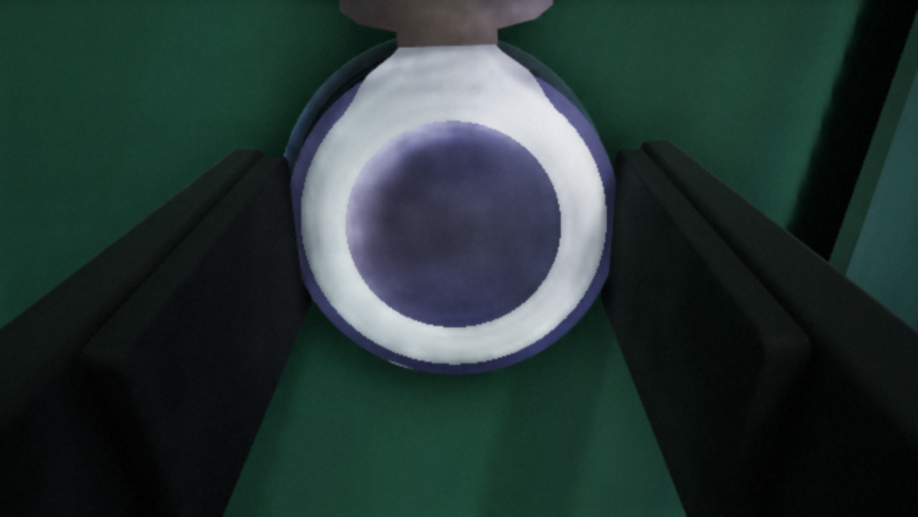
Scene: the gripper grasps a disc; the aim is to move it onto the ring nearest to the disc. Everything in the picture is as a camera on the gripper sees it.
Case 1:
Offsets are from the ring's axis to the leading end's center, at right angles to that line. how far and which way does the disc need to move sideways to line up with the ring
1.2 mm left
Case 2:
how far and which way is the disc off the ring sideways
1.2 mm right
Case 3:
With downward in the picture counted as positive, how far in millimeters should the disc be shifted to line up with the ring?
+4.4 mm
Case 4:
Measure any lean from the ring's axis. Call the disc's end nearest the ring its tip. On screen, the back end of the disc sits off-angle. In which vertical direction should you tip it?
Up
